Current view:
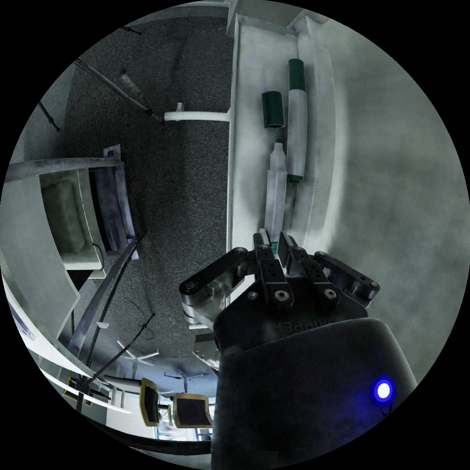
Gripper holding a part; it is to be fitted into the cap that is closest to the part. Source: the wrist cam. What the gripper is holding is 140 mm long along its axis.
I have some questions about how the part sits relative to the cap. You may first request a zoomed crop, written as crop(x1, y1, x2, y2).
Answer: crop(230, 100, 330, 200)
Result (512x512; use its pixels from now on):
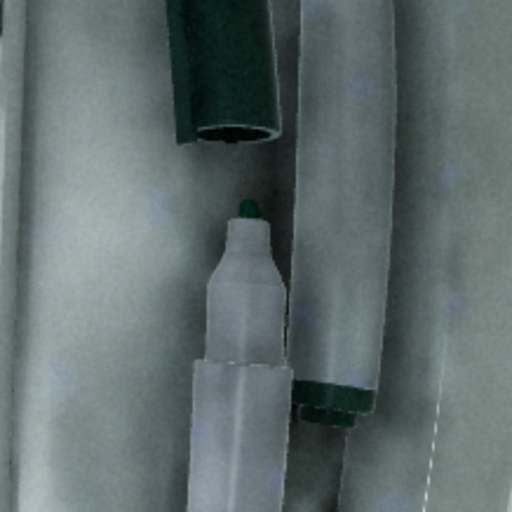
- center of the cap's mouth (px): [231, 134]
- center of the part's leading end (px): [249, 199]
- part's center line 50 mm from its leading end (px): [236, 473]
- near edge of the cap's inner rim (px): [231, 126]
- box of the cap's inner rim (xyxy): [192, 126, 271, 142]
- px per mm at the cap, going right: 5.7
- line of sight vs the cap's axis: 78°
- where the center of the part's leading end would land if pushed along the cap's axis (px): [245, 134]
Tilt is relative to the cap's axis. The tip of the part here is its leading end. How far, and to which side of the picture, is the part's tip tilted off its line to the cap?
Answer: 4° to the right
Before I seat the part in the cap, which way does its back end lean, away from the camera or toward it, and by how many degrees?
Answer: Toward the camera, by 4 degrees.
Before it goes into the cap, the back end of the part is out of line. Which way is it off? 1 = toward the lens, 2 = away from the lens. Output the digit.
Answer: 1
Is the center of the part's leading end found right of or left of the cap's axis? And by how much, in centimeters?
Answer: right, 0.24 cm
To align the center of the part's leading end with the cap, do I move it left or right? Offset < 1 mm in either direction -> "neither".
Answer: left
